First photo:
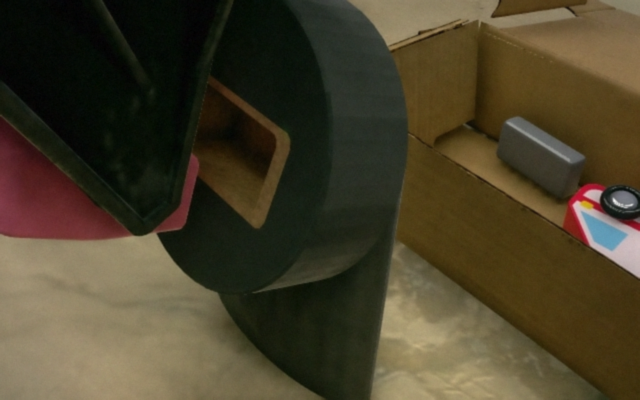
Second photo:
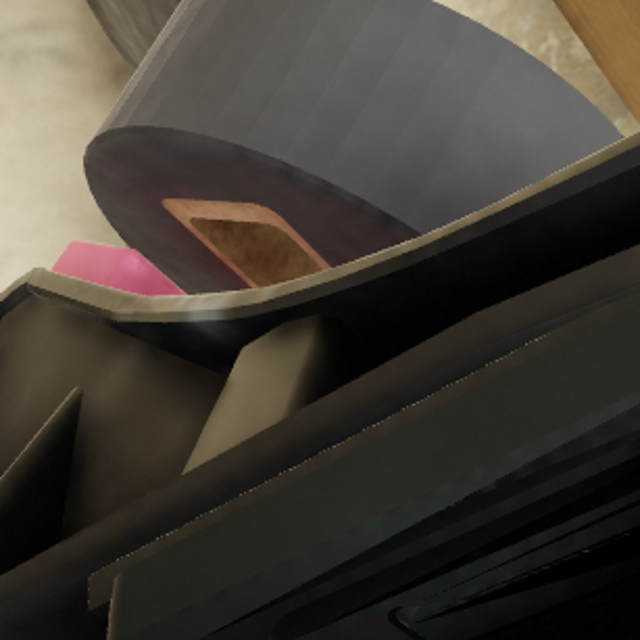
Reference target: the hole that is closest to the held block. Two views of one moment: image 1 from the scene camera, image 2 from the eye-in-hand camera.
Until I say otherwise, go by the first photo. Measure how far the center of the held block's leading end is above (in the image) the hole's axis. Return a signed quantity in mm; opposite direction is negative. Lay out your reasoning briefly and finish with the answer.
Leading end at (152, 157), hole at (216, 137)
Gap along the axis ≈ 10.7 mm
Pushed straight in, it lands at (186, 157)
Its miss has a component of 19.6 px toward the bottom of the picture
Scale that way ≈ 3.79 px/mm
Offset = 19.6 / 3.79 = 5.2 mm
So: -5.2

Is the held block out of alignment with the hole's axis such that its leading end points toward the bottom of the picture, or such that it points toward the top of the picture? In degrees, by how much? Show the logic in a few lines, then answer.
Leading end at (152, 157)
30 mm back along its center line: (38, 164)
If it were straight, that would be at (39, 159)
The difference has a component of 4.3 px toward the bottom of the picture
At about 4.32 px/mm, that's 4.3 / 4.32 = 1.0 mm
Its tail end leans asin(1.0 / 30) = 2° that way, so its leading end points toward the top of the picture
So: 2° up

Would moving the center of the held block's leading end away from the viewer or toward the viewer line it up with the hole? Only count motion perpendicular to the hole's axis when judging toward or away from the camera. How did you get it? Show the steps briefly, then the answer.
The first photo: leading end at (152, 157), hole at (216, 137)
The second photo: leading end at (197, 322), hole at (318, 306)
Let g be the gap along the axis, d the offset away from the first photo's camera, and s the offset downward in the first photo
s ≈ 5.2 mm
In the first photo it looks 16.7 mm out along the axis: 0.8 g + 0.61 d - 0.01 s = 16.7
In the second photo it looks -14.3 mm across the axis (right is positive): -0.98 d - 0.19 s = -14.3
Solving: g = 10.6 mm, d = 13.6 mm
So: Toward

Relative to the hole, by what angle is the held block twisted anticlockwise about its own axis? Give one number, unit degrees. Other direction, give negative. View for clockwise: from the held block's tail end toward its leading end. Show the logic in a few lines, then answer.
Across its leading end, its midline runs from (145, 191) to (159, 122)
Matched to the hole, that would run from (144, 191) to (160, 122)
So it's rolled about 2° anticlockwise
So: 2

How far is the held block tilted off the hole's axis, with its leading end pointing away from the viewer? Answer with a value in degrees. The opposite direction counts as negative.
-2

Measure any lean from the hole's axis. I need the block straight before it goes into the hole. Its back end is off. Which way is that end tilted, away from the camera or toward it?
Away from the camera.

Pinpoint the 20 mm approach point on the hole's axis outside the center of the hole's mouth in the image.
(149, 136)

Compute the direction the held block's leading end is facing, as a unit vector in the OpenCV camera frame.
[0.72, -0.09, 0.68]

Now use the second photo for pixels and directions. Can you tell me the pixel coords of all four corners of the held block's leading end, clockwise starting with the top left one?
(68, 234), (137, 245), (322, 408), (245, 384)

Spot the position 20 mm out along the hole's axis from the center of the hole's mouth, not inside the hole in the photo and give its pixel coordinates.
(251, 421)

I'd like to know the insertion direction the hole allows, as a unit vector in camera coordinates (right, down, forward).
[0.51, -0.84, 0.20]

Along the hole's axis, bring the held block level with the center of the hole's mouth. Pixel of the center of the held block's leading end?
(233, 263)
